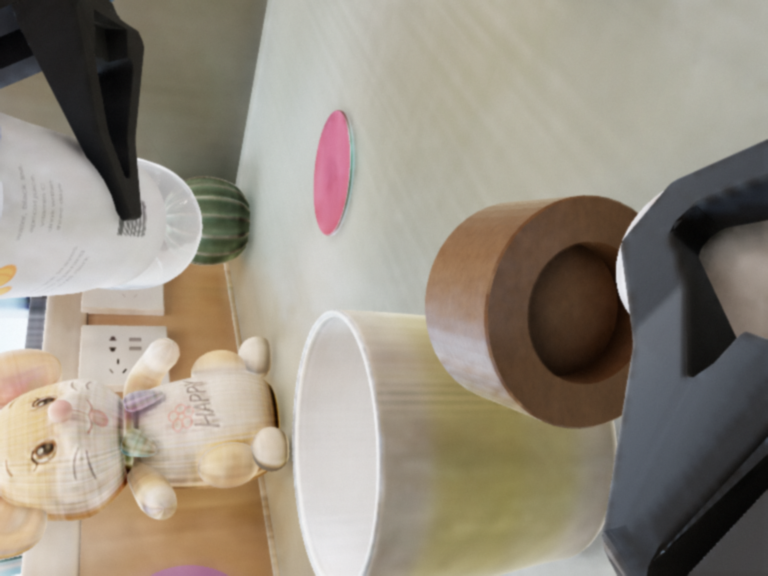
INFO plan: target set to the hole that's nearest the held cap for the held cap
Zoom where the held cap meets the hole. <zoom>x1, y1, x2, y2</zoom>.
<zoom>328, 90, 768, 530</zoom>
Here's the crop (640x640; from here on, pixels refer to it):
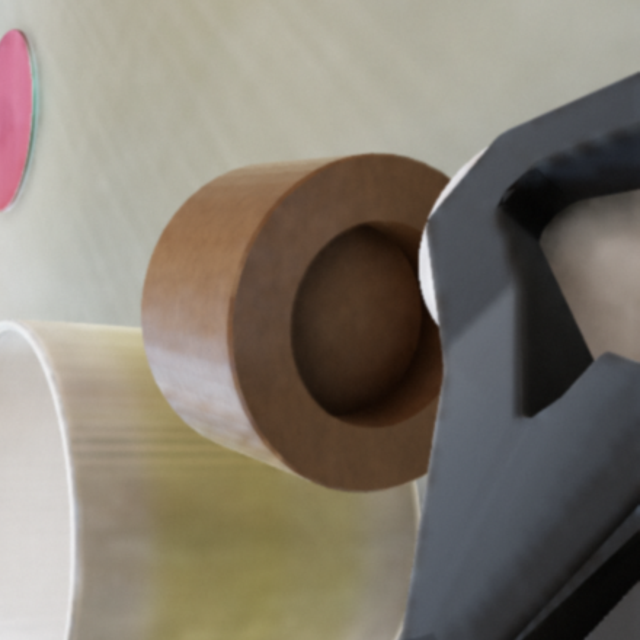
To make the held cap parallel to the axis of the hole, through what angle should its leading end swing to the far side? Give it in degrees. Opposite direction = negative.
-17
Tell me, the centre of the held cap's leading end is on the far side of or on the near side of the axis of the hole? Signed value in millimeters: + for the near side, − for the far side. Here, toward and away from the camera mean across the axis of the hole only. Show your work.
Leading end at (546, 247), hole at (380, 324)
Gap along the axis ≈ 37.2 mm
Pushed straight in, it lands at (361, 241)
Its miss has a component of 26.7 px to the near side
Scale that way ≈ 5.45 px/mm
Offset = 26.7 / 5.45 = 4.9 mm
Answer: 4.9
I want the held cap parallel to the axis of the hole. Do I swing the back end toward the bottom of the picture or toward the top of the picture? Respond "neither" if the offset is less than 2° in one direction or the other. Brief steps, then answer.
Leading end at (546, 247)
10 mm back along its center line: (586, 278)
If it were straight, that would be at (614, 250)
The difference has a component of 30.3 px toward the bottom of the picture
At about 8.94 px/mm, that's 30.3 / 8.94 = 3.4 mm
Its back end leans asin(3.4 / 10) = 20° that way, so its leading end points toward the top of the picture
Answer: up
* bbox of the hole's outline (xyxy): [290, 220, 463, 428]
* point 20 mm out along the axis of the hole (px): (469, 338)
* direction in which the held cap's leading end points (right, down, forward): [-0.04, -0.37, 0.93]
